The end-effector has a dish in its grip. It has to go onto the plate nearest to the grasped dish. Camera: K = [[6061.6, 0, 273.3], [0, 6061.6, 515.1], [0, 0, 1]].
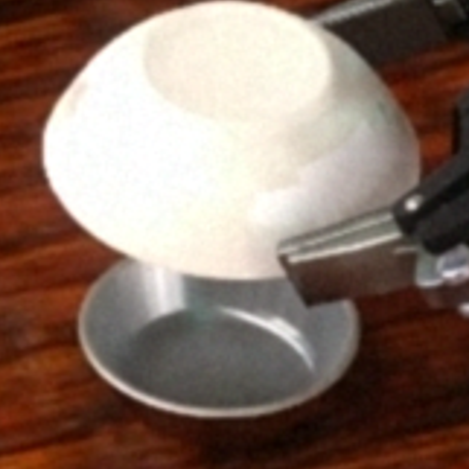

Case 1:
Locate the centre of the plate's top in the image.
[219, 323]

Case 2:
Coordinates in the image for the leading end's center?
[231, 156]

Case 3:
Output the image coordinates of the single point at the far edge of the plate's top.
[222, 235]

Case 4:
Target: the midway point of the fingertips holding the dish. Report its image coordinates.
[256, 176]

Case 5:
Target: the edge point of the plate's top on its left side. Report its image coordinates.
[77, 318]

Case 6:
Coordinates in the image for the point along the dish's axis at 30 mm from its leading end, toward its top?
[234, 69]

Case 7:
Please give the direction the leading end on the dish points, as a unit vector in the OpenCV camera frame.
[-0.03, 0.72, 0.69]

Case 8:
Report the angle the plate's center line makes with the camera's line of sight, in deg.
51 degrees

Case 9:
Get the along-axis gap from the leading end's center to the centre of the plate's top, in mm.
52.9 mm

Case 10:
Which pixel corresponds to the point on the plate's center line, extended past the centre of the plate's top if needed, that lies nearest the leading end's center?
[224, 168]

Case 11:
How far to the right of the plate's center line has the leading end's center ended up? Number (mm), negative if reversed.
1.7

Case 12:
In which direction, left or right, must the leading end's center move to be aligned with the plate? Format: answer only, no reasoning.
Left

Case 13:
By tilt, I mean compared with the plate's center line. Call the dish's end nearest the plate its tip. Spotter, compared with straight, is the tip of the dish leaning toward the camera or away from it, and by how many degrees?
Away from the camera, 3°

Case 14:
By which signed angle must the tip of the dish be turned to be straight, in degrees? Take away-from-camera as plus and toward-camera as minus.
-3°

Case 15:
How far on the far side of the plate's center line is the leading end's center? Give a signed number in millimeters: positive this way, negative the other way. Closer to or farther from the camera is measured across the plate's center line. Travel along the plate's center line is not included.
5.2

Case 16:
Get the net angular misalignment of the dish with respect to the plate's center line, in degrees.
3 degrees
